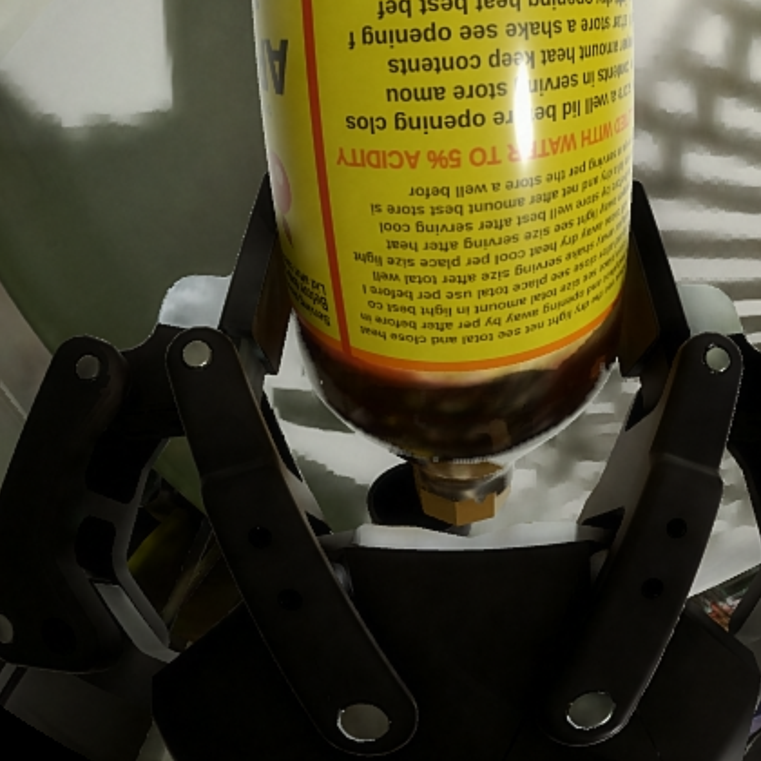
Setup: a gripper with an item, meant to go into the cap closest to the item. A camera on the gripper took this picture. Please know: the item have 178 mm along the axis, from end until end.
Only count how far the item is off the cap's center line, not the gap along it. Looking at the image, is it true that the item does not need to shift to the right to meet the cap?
Yes

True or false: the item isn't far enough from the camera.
True
